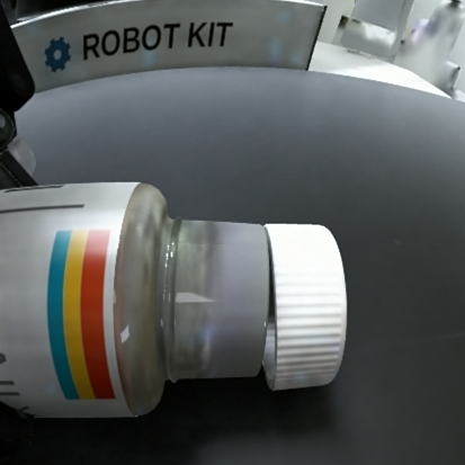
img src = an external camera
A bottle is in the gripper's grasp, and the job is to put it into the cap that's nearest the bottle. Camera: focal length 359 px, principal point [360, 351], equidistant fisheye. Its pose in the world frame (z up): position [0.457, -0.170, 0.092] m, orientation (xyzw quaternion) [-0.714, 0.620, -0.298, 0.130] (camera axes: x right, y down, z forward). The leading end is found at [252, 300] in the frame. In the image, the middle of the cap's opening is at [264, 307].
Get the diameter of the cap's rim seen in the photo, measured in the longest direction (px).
145 px

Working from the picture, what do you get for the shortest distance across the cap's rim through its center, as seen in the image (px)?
17 px

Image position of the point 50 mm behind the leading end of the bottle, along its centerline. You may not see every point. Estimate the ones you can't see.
[44, 301]

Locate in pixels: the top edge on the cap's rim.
[262, 235]

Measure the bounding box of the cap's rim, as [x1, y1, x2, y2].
[257, 235, 275, 379]

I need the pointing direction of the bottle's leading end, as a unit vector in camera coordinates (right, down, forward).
[0.89, -0.02, 0.45]

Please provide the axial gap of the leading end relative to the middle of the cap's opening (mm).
3 mm

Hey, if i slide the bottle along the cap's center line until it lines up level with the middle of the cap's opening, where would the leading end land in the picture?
[265, 299]

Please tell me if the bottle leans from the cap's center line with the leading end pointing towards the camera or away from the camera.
Away

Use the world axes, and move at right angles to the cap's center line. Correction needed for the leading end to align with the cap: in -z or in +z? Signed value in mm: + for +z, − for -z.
-4

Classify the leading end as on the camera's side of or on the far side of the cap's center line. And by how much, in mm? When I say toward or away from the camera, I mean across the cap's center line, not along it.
Can't tell exactly from this view: probably between 6 mm to the camera's side and 4 mm to the far side. I'd look again from closer, or from another side.

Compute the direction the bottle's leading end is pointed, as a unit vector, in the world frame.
[0.33, -0.94, -0.11]

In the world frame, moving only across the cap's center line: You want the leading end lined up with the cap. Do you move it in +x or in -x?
+x

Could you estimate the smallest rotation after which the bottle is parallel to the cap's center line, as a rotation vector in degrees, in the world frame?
[-6, -2, 0]

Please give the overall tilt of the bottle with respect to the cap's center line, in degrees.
6.6°
